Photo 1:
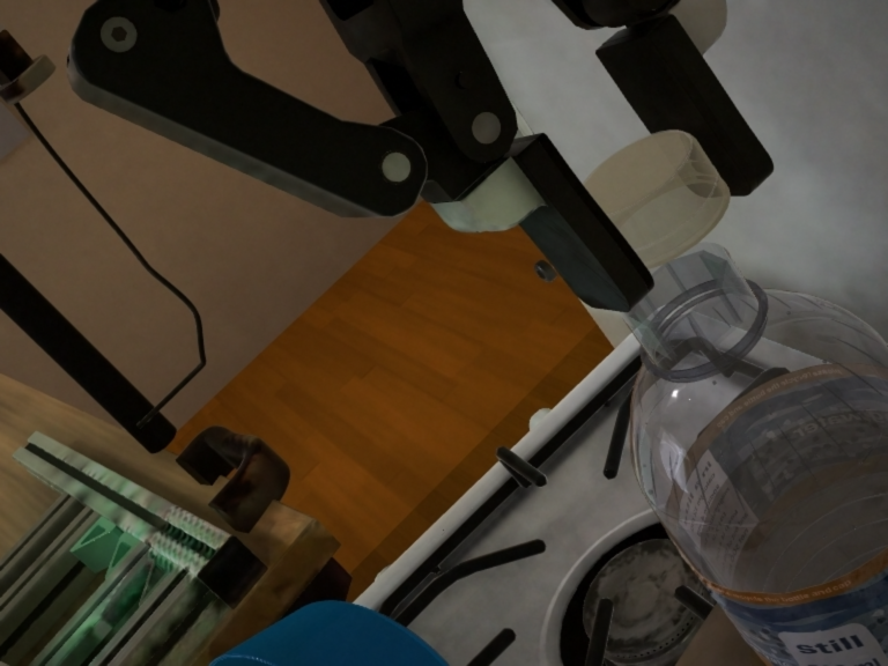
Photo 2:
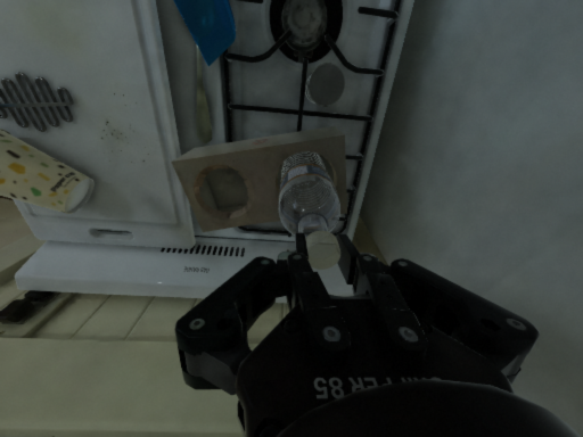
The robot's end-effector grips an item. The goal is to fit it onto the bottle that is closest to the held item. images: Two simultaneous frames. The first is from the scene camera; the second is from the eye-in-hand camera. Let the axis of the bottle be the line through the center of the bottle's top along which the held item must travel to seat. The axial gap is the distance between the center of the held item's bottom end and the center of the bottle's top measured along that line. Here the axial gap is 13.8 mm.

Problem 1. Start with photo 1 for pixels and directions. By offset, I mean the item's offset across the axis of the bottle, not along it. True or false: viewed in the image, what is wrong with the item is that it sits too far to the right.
True

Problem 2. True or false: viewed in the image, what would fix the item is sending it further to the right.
False

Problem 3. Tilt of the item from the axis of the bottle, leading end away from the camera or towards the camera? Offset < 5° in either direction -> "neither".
neither

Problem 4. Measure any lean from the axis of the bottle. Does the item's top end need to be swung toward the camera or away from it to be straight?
The top end needs to be swung toward the camera.

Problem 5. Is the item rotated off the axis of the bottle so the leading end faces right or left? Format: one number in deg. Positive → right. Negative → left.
0
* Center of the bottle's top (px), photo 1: (676, 288)
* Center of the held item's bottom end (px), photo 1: (665, 224)
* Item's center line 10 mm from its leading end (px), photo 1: (639, 185)
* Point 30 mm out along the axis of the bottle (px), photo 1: (603, 176)
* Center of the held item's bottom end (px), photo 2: (320, 245)
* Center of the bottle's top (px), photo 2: (313, 233)
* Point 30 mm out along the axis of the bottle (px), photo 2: (317, 257)
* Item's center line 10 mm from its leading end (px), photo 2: (322, 253)
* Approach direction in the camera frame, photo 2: [0.00, -0.49, 0.87]
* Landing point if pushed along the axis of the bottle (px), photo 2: (318, 235)
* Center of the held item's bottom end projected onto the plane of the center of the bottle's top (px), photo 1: (697, 275)

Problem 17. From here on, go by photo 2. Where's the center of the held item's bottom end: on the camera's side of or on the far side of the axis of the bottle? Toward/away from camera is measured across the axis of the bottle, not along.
Far side
